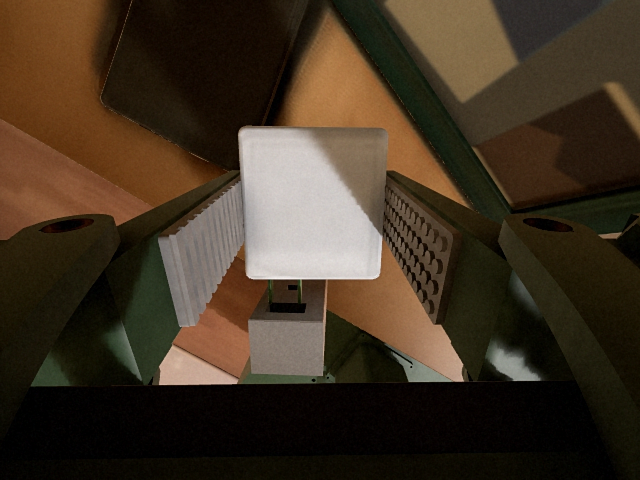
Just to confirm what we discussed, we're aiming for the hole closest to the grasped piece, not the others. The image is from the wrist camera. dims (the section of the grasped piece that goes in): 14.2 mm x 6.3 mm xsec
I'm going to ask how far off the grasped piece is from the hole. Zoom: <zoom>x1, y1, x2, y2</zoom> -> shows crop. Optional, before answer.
<zoom>180, 180, 340, 340</zoom>
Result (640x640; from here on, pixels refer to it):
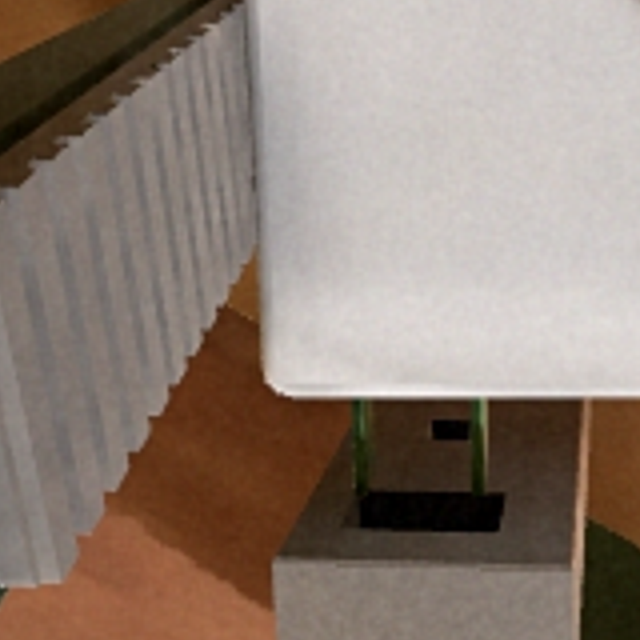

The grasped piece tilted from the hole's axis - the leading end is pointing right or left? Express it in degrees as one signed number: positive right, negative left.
0

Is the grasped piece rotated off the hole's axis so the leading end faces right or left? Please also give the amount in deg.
0°
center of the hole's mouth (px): [425, 510]
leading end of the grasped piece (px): [422, 484]
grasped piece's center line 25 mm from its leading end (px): [417, 267]
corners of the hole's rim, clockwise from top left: [357, 489], [506, 493], [498, 533], [338, 529]
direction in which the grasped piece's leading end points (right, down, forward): [-0.01, 0.97, 0.23]
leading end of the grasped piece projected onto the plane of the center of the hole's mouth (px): [422, 499]
